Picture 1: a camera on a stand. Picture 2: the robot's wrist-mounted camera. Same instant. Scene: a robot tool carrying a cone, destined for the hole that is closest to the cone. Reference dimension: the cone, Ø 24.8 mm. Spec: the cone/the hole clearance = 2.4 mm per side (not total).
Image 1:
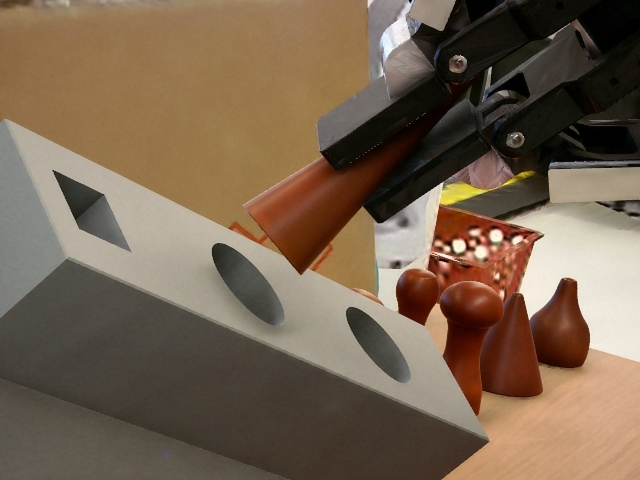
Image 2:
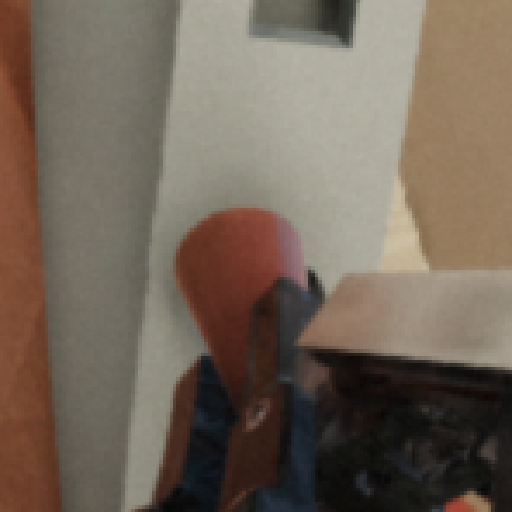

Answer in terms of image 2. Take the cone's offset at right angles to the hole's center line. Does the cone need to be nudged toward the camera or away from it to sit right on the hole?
Away from it
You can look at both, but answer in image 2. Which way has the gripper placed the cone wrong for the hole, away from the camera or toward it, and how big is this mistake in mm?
Toward the camera, 19 mm.
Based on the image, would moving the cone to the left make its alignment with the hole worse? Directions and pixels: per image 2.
Yes
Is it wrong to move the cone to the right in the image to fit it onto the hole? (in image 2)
No
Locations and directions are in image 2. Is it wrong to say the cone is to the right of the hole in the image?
Yes
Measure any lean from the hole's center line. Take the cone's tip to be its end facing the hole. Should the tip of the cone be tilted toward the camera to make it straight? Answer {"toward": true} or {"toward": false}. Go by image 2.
{"toward": false}
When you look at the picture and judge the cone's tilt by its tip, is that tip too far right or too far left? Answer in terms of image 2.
The tip is too far left.
